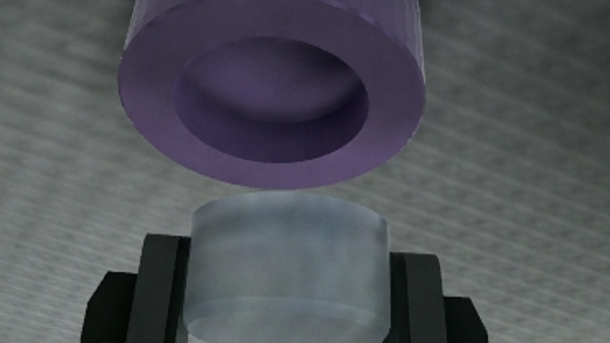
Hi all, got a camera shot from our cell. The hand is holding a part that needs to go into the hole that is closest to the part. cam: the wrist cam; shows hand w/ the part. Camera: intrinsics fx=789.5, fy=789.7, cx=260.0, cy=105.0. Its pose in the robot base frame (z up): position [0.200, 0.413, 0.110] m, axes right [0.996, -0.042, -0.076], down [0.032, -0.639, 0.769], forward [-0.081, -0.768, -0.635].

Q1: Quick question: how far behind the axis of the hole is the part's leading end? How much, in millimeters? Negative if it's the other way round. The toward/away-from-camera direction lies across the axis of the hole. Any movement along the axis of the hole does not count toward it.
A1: 0
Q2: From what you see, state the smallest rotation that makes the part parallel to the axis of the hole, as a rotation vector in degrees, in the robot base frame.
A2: [-11, 0, 0]
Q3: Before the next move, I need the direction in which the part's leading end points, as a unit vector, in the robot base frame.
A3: [-0.01, 0.20, -0.98]
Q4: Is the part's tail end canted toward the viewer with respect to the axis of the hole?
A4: No
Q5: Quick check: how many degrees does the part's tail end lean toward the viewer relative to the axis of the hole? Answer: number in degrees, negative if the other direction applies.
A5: -11.4
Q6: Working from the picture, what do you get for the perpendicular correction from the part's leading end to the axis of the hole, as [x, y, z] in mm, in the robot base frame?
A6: [-4.7, 0.7, 0.0]
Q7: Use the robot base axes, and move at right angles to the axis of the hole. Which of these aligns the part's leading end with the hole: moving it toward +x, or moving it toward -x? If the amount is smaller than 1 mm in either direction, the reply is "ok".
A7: -x
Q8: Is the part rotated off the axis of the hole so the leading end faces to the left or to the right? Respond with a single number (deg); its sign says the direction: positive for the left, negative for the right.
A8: 1.2
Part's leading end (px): (289, 228)
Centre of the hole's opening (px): (269, 105)
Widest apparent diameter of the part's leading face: 198 px
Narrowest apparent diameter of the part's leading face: 67 px
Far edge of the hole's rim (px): (266, 162)
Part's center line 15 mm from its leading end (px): (285, 324)
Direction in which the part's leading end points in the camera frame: [0.06, -0.88, 0.47]
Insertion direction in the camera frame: [0.08, -0.77, 0.63]
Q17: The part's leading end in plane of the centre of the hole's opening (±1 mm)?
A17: No
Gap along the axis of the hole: 25 mm
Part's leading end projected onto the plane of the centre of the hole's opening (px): (296, 109)
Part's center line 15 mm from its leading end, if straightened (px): (283, 318)
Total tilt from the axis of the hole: 11.5°
